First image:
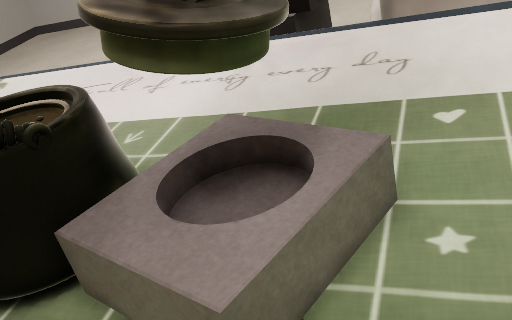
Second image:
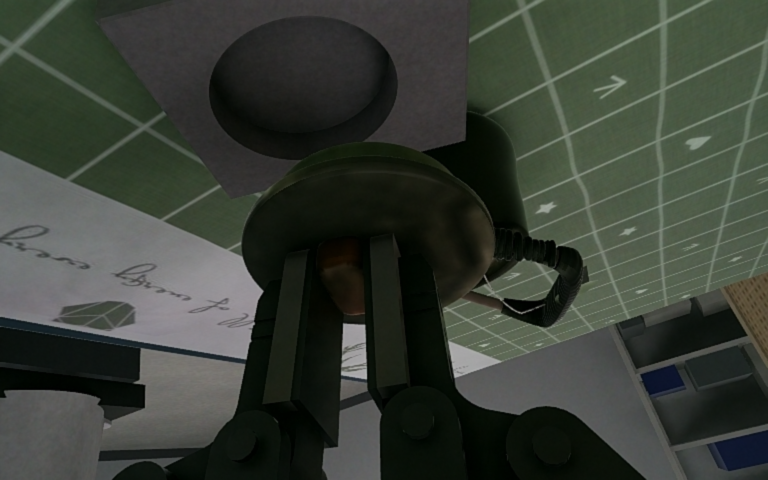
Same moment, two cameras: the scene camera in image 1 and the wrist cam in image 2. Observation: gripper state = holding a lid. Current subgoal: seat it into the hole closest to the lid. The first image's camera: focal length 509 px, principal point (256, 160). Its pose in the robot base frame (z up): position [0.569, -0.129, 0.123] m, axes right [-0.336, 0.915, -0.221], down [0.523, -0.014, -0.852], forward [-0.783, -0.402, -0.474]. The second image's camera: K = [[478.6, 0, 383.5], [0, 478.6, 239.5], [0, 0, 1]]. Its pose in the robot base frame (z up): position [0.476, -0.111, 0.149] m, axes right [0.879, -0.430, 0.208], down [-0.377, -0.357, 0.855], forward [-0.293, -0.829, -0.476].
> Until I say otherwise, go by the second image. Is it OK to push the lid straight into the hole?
Not yet. Tilt the lid's tail end 9 degrees right and 12 degrees away from the camera, pivoting on its leading end. Move the lid 10.3 mm left and 9.5 mm away from the camera. Then slide it straight in.
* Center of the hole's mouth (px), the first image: (234, 174)
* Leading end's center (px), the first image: (187, 45)
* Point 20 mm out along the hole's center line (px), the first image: (220, 127)
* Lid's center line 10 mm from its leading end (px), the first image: (186, 11)
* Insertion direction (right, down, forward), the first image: [0.22, 0.85, 0.47]
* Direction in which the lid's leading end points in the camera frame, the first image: [-0.03, 0.86, 0.51]
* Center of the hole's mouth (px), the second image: (307, 99)
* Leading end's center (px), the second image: (368, 217)
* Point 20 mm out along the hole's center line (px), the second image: (316, 146)
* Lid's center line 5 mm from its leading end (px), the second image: (369, 232)
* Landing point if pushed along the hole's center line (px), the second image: (334, 71)
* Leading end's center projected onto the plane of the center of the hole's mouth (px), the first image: (231, 195)
